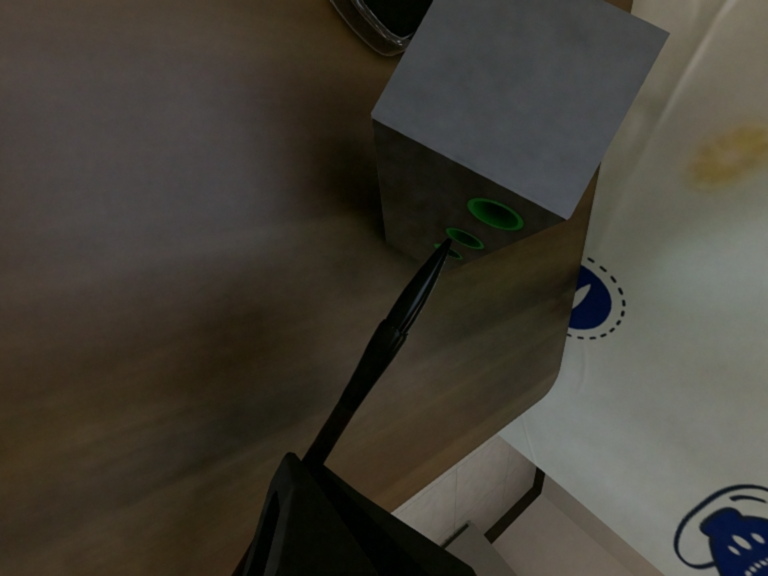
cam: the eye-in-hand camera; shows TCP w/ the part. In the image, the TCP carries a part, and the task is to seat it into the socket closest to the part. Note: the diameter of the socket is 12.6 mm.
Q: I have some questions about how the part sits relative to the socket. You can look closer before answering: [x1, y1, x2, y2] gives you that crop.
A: [380, 220, 500, 340]
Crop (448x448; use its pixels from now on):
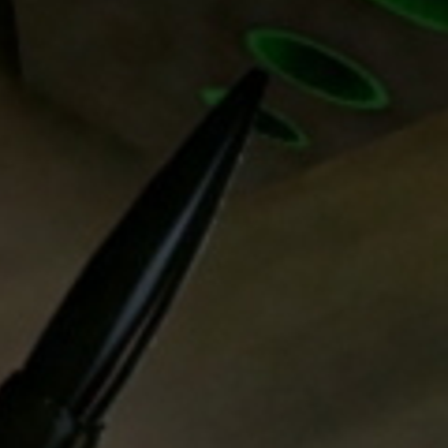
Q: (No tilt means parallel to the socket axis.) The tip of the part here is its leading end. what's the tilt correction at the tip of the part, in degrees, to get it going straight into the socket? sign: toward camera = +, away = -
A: -5°
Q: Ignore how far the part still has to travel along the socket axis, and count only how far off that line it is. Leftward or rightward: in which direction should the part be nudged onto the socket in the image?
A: Rightward
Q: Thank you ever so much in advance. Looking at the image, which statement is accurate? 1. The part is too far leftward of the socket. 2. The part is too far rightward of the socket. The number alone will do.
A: 1
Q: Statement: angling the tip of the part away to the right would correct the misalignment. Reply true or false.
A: false
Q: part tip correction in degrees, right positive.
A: -3
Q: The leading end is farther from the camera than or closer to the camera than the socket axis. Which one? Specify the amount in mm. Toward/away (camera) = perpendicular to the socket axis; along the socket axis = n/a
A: Closer, 3 mm
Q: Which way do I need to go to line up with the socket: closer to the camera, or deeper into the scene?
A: Deeper into the scene.
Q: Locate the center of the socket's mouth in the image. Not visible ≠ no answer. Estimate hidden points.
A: (315, 69)
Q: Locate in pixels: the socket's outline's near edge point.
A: (326, 52)
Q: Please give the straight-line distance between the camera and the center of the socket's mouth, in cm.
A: 11.0 cm
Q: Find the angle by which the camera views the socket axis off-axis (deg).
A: 73°
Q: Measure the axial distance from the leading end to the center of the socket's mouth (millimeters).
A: 3 mm
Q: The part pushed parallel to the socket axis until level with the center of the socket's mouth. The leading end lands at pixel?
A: (277, 42)
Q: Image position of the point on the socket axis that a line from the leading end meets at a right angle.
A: (301, 94)
